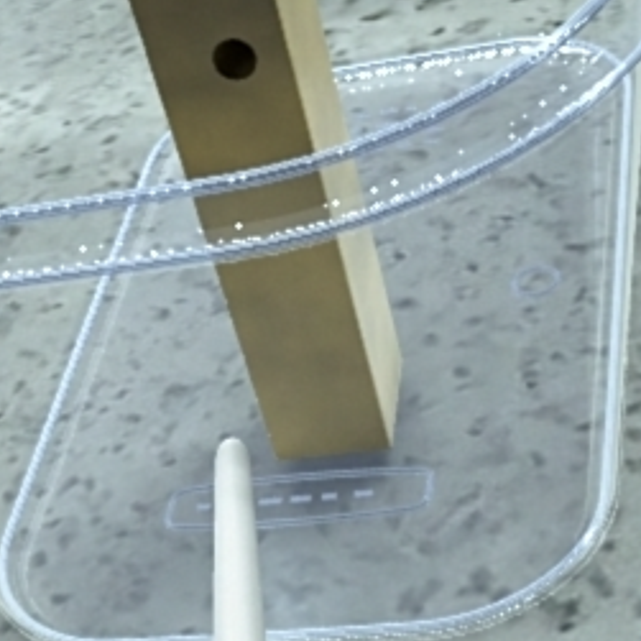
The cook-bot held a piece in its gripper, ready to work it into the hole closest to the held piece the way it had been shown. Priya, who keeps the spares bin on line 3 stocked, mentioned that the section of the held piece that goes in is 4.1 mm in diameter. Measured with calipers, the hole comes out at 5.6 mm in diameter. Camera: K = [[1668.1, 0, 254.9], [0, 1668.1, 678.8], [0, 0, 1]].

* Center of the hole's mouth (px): (234, 59)
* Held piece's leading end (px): (232, 446)
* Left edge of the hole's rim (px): (212, 53)
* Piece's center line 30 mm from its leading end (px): (239, 624)
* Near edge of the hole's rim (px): (239, 39)
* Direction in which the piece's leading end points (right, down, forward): [-0.03, -0.65, 0.76]
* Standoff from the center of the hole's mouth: 62 mm
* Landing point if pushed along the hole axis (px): (300, 129)
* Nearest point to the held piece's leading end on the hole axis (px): (148, 370)
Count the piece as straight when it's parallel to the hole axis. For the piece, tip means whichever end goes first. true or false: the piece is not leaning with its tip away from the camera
false
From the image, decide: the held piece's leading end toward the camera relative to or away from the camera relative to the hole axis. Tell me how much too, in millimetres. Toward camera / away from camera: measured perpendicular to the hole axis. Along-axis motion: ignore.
Away, 7 mm
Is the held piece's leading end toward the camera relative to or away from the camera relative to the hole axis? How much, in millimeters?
Away, 7 mm
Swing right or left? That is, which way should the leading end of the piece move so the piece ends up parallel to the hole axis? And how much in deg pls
Right, 7°
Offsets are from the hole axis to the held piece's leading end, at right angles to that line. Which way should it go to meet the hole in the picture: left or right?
Left
